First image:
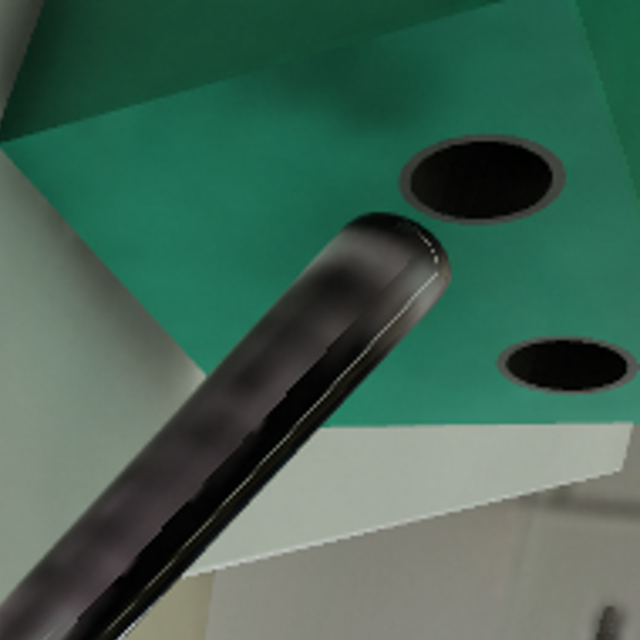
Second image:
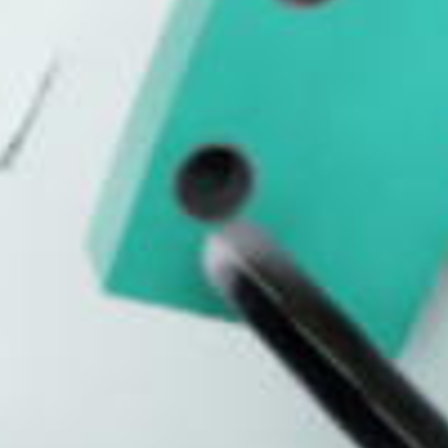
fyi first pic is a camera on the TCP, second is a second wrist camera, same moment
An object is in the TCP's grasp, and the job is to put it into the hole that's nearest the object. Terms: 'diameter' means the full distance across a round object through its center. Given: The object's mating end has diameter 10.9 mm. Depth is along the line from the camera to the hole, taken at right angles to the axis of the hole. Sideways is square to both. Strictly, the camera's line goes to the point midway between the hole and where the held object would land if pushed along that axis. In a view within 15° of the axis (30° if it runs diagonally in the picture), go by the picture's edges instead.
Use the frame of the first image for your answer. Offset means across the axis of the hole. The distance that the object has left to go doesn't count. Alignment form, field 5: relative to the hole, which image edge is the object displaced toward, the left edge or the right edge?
Left edge
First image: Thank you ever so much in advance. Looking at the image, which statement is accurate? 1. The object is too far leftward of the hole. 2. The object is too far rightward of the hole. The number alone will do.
1
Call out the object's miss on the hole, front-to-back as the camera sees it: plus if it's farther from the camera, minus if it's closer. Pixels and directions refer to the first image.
-4.9 mm
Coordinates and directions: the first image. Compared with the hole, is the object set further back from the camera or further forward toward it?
Further forward
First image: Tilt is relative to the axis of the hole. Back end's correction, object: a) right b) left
a
